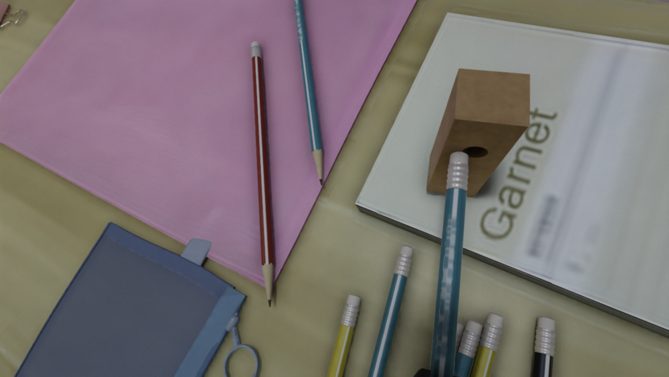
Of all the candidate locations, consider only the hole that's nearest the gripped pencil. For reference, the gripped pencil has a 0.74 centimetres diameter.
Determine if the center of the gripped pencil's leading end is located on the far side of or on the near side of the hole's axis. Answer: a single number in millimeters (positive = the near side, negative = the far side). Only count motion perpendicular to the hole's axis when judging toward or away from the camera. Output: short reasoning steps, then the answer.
Leading end at (459, 154), hole at (475, 152)
Gap along the axis ≈ 0.5 mm
Pushed straight in, it lands at (459, 153)
Its miss has a component of 1.5 px to the far side
Scale that way ≈ 1.23 px/mm
Offset = 1.5 / 1.23 = 1.2 mm
So: -1.2

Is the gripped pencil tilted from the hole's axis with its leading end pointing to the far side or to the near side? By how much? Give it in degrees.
0 deg

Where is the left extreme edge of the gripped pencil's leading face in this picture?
(450, 154)

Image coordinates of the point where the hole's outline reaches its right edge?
(488, 152)

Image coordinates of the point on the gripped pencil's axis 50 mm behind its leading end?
(448, 288)

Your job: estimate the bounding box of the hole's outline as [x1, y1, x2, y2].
[462, 146, 488, 157]

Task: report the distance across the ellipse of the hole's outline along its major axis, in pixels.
26 px

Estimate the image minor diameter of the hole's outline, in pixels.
11 px

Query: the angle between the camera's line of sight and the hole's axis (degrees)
63 deg

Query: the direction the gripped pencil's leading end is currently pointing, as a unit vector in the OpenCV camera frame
[0.19, -0.93, 0.33]

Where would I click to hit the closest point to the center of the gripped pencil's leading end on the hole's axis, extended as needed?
(475, 153)

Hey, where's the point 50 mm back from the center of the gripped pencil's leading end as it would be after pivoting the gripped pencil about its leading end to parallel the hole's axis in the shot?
(448, 288)
